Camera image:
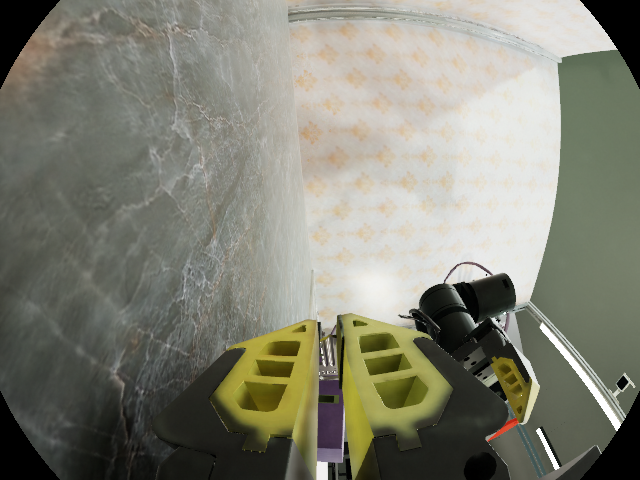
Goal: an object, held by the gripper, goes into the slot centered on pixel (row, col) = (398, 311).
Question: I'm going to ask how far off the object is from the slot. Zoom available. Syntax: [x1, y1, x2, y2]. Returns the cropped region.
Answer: [250, 250, 410, 410]
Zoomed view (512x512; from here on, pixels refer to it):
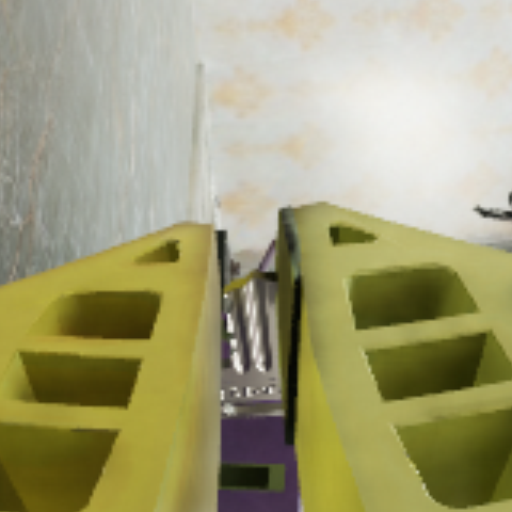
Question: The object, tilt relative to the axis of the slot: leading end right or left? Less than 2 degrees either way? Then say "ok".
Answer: ok
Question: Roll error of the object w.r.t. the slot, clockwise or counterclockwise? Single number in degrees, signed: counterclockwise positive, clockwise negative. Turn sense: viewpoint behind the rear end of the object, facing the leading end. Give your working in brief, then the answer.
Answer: Across its leading end, its midline runs from (210, 415) to (322, 407)
Matched to the slot, that would run from (210, 410) to (323, 412)
So it's rolled about 6° counterclockwise
Final answer: 6
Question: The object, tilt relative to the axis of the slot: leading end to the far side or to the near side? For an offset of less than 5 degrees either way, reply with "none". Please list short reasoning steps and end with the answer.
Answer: If it were straight, the object would be seen about 32° from end-on
It's seen about 20° from end-on
Its rear end leans 32 - 20 = 12° to the near side, so its leading end points to the far side
Final answer: far side
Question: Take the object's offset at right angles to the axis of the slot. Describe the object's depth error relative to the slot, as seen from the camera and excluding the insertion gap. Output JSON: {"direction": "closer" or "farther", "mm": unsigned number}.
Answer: {"direction": "closer", "mm": 2.9}
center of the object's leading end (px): (266, 412)
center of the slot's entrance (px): (197, 474)
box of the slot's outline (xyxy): [125, 459, 269, 488]
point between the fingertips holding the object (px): (248, 243)
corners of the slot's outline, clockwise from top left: (129, 459), (269, 466), (268, 488), (125, 480)
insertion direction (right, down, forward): [0.08, 0.90, 0.43]
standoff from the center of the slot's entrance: 25.9 mm
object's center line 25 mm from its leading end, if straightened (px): (259, 329)
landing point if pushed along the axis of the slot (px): (272, 475)
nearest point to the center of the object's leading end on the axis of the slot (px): (181, 411)
